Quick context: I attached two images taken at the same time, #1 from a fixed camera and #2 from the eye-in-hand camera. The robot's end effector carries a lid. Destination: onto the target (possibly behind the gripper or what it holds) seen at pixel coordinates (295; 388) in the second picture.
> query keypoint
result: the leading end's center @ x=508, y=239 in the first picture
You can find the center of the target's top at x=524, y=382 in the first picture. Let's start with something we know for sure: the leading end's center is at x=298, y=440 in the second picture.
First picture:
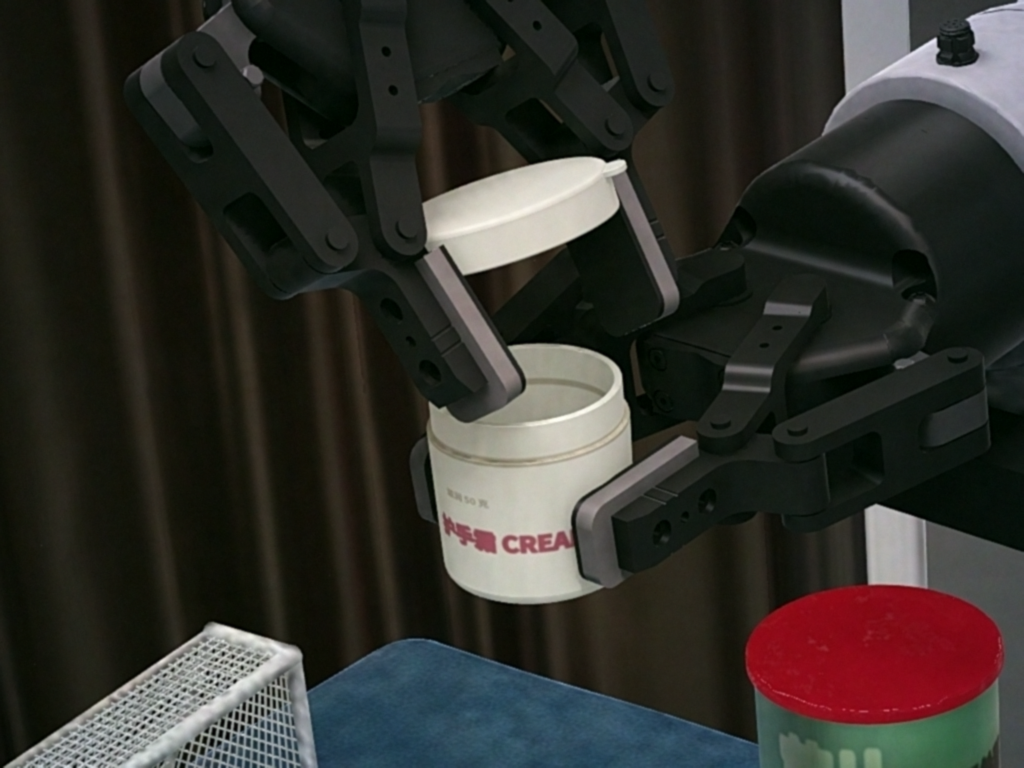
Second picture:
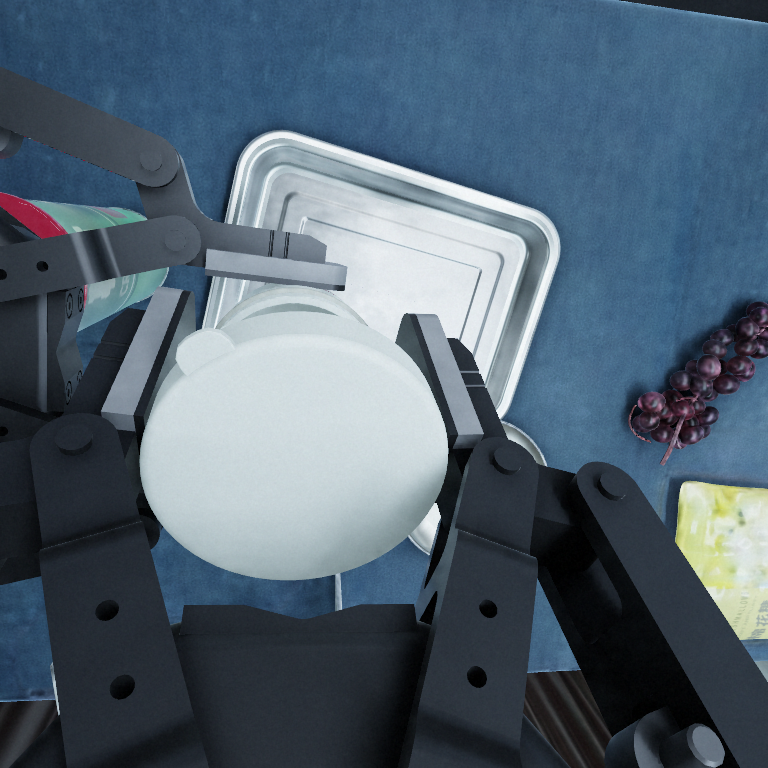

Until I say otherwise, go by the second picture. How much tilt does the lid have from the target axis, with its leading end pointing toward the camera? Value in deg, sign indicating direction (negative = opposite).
16

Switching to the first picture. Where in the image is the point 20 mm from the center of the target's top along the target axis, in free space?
x=516, y=303

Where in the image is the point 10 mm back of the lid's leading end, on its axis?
x=494, y=198

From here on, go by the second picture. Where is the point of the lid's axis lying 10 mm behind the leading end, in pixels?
x=300, y=474

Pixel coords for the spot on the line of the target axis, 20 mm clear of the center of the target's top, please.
x=296, y=412

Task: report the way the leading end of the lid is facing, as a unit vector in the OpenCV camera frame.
[-0.15, -0.50, 0.85]

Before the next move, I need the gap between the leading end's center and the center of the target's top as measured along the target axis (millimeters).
36 mm

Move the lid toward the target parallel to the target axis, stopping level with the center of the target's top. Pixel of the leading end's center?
x=295, y=390

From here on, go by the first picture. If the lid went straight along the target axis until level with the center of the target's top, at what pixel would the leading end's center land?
x=522, y=382

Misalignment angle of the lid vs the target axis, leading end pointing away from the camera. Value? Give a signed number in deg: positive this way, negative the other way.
-10

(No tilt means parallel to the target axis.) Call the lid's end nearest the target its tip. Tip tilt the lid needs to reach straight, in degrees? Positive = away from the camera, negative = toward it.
+10°
